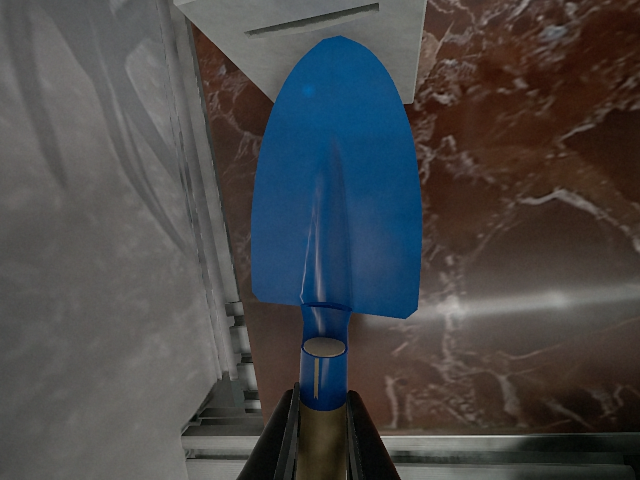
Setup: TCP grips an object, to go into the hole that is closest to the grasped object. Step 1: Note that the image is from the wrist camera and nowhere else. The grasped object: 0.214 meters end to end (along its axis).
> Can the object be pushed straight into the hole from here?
No. Shift the object 0.82 cm left and 0.29 cm closer to the camera. Then push it straight in.
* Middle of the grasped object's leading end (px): (331, 38)
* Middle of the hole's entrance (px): (308, 25)
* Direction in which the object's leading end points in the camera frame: [0.02, -1.00, -0.05]
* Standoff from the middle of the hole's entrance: 0.16 cm
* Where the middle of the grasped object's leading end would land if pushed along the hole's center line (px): (332, 33)
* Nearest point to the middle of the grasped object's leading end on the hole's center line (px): (307, 30)
